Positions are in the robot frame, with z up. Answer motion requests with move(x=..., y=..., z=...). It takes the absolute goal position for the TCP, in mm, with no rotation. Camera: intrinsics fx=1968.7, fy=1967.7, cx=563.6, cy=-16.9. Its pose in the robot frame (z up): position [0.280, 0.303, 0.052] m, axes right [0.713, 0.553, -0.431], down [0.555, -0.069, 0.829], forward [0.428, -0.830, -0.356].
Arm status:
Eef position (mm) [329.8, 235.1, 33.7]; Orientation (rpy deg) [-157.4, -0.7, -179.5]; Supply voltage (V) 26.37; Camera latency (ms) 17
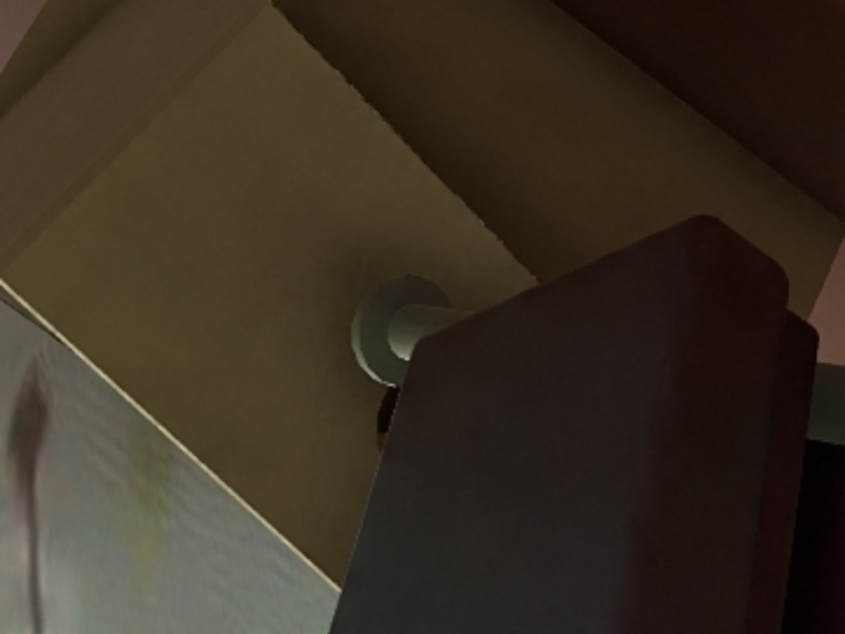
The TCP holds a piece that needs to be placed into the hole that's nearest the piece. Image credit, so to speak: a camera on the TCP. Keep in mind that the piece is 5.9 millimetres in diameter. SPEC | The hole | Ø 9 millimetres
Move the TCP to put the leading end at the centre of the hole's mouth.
move(x=338.1, y=230.1, z=35.6)
